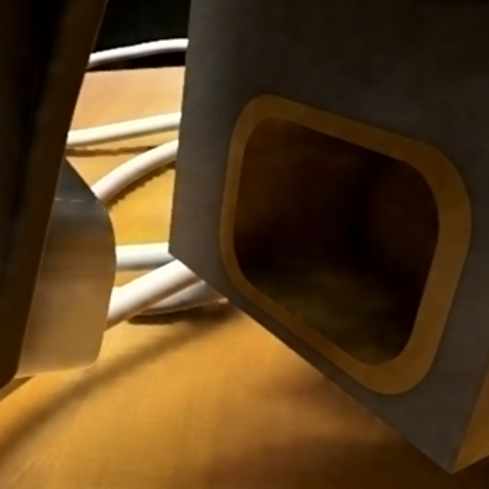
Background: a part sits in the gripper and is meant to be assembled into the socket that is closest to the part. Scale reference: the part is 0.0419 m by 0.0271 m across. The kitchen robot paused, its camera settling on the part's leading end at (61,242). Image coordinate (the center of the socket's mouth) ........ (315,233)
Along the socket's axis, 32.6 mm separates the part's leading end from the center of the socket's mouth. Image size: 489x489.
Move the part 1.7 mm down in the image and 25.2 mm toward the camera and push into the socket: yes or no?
No. Tilt the part's rear end 4° down in the image, pivoting on its leading end. Twist it 8° counterclockwise, as seen from its rear end. Then make that move, and guide it straight in.
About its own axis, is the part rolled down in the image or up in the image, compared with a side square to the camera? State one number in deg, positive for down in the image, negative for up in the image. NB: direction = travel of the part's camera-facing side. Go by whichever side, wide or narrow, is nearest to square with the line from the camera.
29
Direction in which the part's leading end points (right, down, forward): [0.77, -0.06, 0.63]
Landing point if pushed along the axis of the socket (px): (230,230)
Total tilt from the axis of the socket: 4°
